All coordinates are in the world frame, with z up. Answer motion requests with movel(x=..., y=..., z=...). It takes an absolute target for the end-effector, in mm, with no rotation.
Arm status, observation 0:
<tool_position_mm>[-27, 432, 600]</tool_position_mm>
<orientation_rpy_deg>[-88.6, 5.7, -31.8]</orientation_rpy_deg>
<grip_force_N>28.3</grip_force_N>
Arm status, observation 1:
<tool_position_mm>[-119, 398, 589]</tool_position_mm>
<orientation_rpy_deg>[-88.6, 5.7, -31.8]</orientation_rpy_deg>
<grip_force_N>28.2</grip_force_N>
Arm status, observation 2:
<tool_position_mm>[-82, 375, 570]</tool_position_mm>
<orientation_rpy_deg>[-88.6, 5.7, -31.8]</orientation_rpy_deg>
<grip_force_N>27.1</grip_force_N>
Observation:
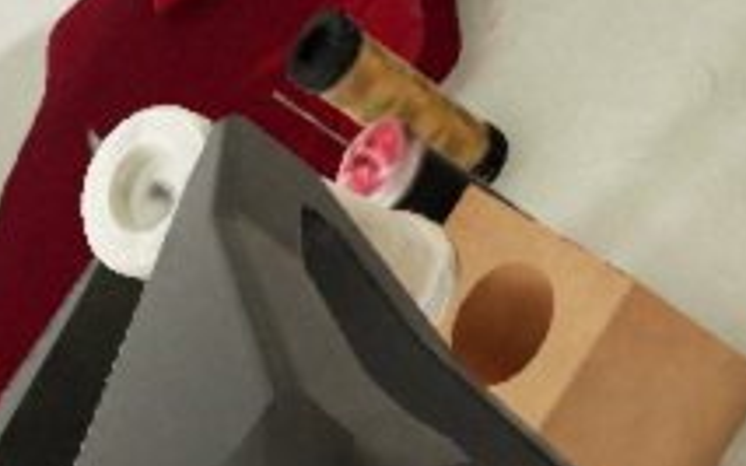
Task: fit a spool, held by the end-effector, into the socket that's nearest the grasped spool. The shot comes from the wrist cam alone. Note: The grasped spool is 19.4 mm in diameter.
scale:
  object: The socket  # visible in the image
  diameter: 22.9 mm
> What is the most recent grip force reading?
27.1 N

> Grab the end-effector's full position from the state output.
[-82, 375, 570]
